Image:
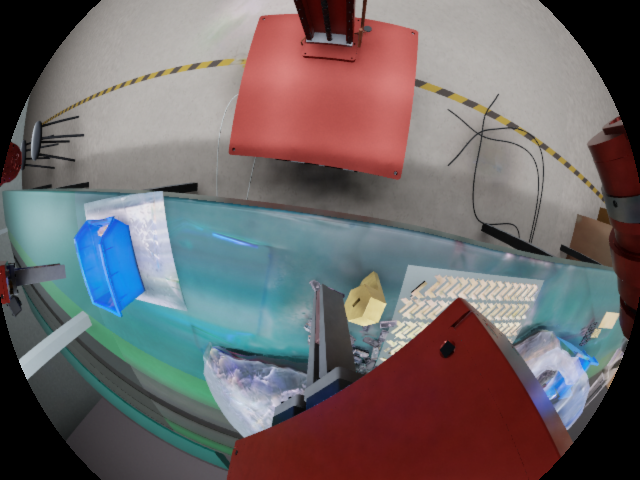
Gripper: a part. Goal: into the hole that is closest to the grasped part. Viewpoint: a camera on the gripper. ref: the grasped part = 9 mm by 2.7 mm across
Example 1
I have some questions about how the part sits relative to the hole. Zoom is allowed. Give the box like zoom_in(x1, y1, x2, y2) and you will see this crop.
zoom_in(310, 290, 410, 390)
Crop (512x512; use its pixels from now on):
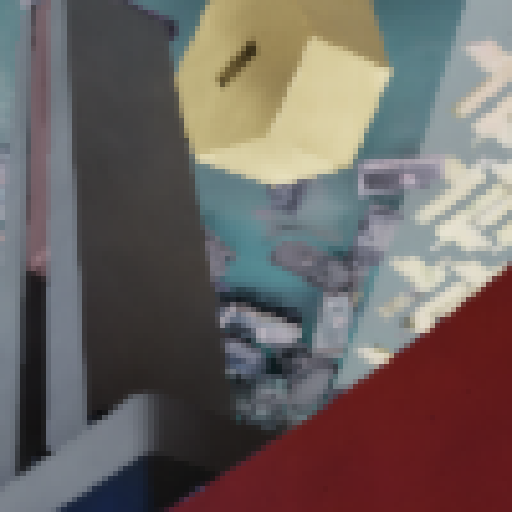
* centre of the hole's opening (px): [237, 64]
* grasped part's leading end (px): [162, 46]
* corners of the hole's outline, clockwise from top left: [252, 37], [258, 51], [221, 90], [216, 76]
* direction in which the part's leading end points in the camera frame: [0.80, 0.45, 0.40]
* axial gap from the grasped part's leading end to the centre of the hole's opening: 14 mm
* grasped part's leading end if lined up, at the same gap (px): [173, 37]
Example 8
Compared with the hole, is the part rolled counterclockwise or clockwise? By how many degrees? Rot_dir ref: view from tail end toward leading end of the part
Can't tell exactly from this view: somewhere between 5° clockwise and 32° counterclockwise. I'd look again from closer, or from another side.
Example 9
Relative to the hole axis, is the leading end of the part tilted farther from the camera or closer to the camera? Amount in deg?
Unclear from this view: somewhere between 5° closer and 24° farther. A closer look or another angle would help.
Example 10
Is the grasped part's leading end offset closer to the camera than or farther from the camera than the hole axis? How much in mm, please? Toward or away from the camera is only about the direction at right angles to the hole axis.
2 mm farther
